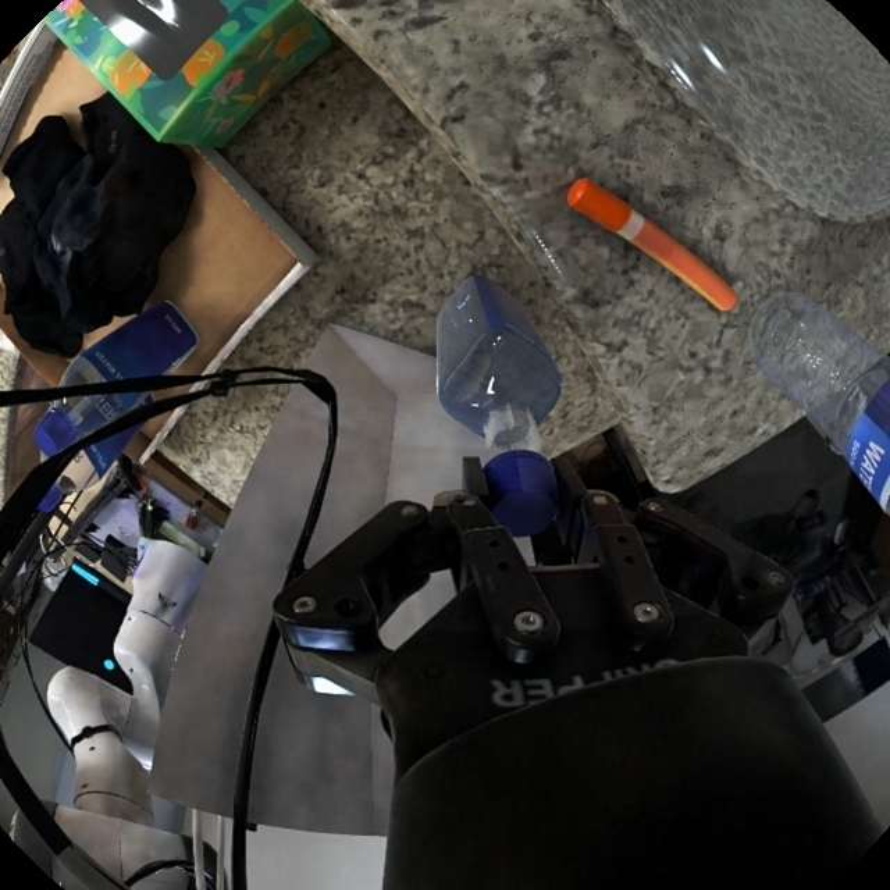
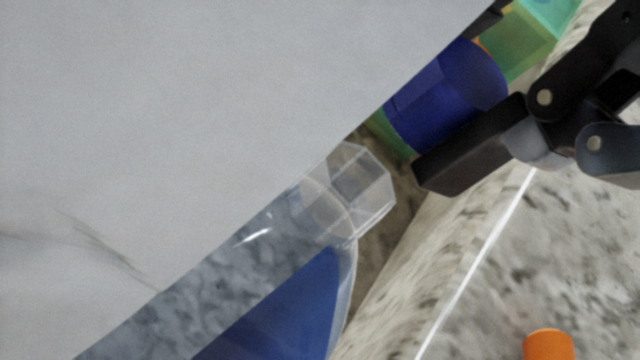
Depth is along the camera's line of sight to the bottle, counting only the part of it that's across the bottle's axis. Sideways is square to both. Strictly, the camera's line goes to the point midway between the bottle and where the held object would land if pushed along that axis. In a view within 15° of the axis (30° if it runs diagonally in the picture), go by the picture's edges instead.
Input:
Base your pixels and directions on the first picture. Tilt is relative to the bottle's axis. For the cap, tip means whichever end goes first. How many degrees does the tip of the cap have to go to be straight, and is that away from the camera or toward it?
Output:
2.6°, toward the camera
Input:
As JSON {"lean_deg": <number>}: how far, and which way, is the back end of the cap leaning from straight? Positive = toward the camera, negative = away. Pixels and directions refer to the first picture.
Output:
{"lean_deg": 2.6}
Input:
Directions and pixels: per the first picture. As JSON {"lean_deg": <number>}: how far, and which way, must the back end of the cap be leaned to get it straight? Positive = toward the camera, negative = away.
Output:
{"lean_deg": -2.6}
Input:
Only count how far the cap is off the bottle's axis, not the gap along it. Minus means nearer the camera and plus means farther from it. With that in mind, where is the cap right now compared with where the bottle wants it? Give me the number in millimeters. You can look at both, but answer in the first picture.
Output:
-4.7 mm
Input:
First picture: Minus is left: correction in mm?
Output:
2.3 mm
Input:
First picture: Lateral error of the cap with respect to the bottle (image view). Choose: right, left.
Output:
Left
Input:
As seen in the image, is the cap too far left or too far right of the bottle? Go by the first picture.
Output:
Too far left
